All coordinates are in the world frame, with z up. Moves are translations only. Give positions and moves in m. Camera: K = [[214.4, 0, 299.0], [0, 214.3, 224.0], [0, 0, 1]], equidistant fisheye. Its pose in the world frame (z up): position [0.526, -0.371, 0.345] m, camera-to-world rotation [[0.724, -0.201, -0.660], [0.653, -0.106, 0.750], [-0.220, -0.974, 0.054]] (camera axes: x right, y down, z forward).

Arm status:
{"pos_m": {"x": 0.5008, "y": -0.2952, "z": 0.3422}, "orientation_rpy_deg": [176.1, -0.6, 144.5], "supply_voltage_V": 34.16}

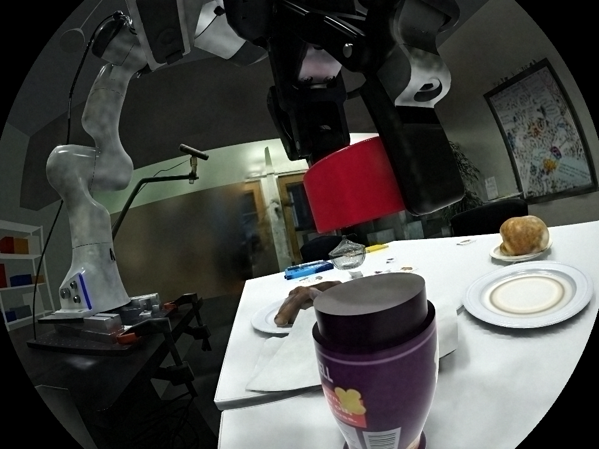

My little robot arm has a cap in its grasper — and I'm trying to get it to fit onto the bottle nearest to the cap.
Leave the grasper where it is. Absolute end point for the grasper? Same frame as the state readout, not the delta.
{"x": 0.5008, "y": -0.2952, "z": 0.3422}

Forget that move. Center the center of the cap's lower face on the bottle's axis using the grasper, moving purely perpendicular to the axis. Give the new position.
{"x": 0.4912, "y": -0.3007, "z": 0.3422}

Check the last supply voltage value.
34.16 V
